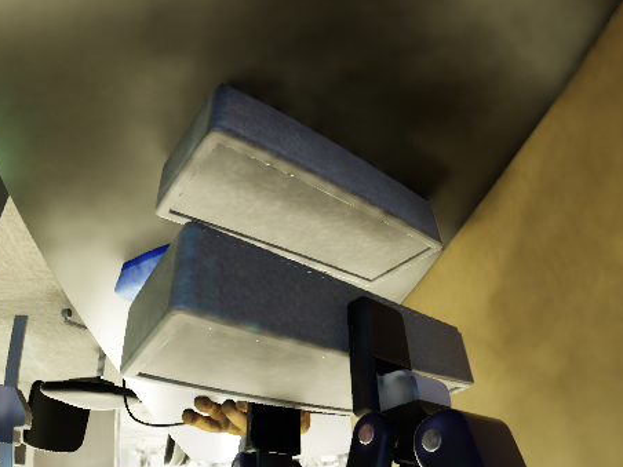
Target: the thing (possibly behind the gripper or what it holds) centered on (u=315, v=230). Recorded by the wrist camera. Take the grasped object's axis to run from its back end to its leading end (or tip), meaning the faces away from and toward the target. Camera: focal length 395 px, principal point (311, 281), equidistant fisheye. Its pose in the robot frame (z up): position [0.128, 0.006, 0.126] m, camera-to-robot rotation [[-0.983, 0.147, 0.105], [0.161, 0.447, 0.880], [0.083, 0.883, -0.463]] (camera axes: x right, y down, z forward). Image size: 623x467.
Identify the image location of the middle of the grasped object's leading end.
(315, 317)

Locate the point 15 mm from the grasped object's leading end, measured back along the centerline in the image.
(319, 354)

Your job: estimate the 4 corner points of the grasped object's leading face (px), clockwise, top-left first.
(188, 215), (459, 326), (378, 367), (131, 301)

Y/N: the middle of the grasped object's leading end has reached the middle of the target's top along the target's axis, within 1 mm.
no

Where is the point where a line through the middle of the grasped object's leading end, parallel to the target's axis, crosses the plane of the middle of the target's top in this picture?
(307, 230)

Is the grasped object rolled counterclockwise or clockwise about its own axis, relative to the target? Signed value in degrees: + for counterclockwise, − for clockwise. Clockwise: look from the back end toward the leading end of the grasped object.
0

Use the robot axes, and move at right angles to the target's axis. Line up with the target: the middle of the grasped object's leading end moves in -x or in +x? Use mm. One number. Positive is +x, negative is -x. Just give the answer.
-3.5

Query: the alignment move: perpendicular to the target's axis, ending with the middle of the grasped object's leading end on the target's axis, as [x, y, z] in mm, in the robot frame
[-3.5, 0.5, 0.0]

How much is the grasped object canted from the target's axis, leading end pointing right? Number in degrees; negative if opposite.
0

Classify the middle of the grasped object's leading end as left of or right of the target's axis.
left

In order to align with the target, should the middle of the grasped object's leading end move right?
yes

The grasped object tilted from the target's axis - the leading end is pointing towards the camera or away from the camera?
away

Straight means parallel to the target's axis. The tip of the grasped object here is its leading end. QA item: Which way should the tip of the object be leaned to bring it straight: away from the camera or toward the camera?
The tip should be leaned 6° toward the camera.

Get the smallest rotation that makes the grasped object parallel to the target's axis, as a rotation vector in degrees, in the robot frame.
[-6, 1, 0]
